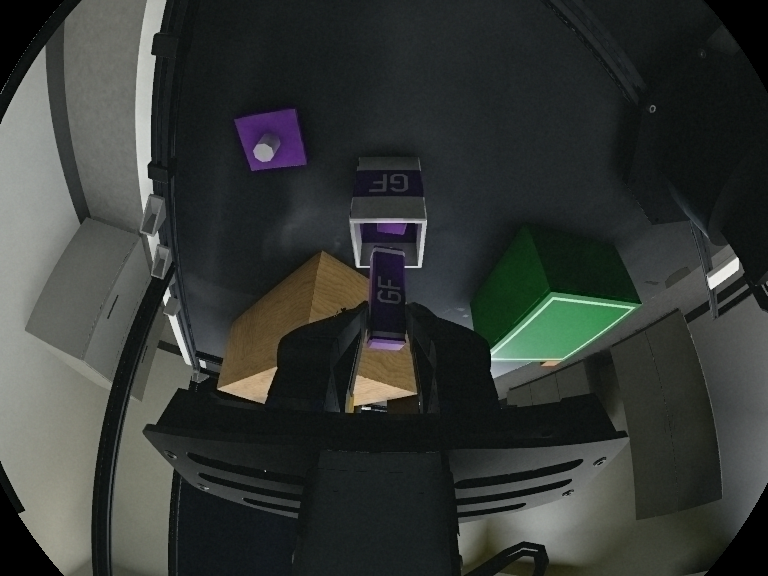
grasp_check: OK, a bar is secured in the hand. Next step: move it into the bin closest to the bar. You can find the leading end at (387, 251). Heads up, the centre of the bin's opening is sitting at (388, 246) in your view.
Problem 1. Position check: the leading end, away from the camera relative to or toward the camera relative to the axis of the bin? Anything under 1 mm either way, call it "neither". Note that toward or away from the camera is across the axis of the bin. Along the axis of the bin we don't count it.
toward
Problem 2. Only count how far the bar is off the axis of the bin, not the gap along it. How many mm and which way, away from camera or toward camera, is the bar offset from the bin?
7.5 mm toward the camera.
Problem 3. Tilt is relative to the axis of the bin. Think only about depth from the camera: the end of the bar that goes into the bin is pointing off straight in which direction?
Toward the camera
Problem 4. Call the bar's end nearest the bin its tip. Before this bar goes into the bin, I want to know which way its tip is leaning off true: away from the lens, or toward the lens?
Toward the lens
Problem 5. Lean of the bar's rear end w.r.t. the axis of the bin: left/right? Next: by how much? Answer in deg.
0°
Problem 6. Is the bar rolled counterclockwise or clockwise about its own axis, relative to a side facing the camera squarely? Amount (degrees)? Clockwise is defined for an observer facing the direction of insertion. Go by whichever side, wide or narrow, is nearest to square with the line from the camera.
13° clockwise
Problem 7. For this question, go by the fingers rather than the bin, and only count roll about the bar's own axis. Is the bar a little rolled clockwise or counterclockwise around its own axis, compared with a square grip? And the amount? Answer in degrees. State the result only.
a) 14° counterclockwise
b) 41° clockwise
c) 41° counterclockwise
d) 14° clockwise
d
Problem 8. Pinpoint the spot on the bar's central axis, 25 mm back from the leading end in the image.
(386, 284)
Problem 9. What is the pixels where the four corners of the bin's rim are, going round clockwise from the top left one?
(353, 223), (422, 223), (418, 266), (359, 266)
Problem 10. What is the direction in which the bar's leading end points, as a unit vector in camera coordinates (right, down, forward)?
[0.02, -0.87, 0.50]
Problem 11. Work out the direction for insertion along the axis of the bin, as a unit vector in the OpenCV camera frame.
[0.02, -0.82, 0.57]
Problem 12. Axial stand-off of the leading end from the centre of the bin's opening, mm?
11.7 mm
